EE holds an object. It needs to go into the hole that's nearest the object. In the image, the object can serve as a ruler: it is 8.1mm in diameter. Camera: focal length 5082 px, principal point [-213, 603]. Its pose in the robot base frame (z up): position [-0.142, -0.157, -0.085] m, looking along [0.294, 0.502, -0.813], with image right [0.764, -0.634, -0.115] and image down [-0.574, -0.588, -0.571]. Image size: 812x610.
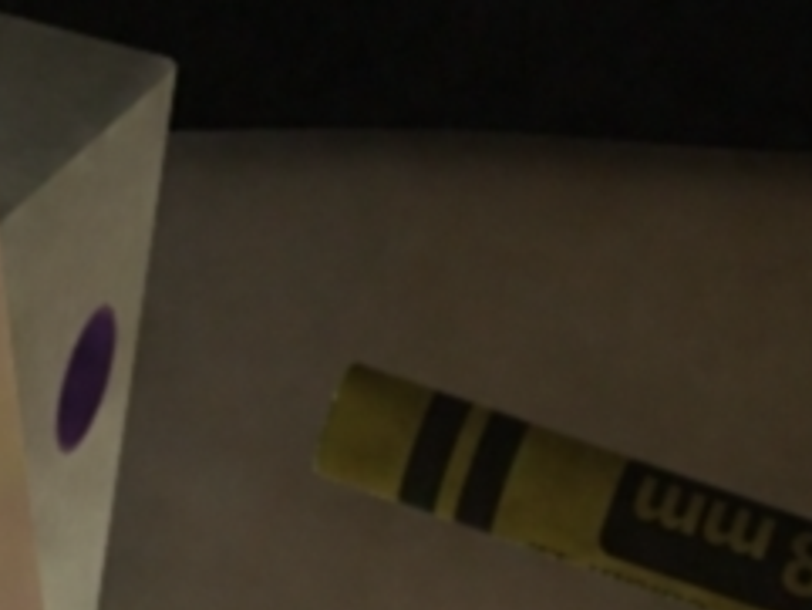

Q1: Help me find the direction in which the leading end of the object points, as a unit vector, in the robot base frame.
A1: [-0.46, 0.88, 0.14]
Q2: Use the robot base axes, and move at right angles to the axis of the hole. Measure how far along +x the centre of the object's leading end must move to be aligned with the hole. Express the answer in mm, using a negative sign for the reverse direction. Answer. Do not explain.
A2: -2.6
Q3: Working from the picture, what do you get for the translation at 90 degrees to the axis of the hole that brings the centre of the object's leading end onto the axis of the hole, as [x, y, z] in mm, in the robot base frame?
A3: [-2.6, -1.2, 0.2]
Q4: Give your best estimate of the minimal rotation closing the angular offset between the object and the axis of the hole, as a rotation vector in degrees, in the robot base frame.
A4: [-7, -4, -2]
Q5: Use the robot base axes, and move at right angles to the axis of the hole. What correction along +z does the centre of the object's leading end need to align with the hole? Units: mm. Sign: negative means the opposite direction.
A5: 0.2
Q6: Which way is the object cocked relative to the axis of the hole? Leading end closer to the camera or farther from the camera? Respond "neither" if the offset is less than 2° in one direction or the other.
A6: Closer
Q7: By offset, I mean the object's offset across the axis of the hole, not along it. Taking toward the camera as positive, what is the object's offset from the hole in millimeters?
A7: -1.8 mm
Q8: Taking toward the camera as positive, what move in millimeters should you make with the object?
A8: 1.8 mm
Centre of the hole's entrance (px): [86, 379]
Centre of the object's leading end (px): [332, 416]
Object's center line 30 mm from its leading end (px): [756, 564]
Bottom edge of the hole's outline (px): [66, 447]
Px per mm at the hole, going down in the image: 14.6
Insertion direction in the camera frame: [-0.90, -0.28, 0.33]
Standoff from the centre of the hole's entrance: 16.9 mm
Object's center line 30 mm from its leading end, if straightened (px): [758, 539]
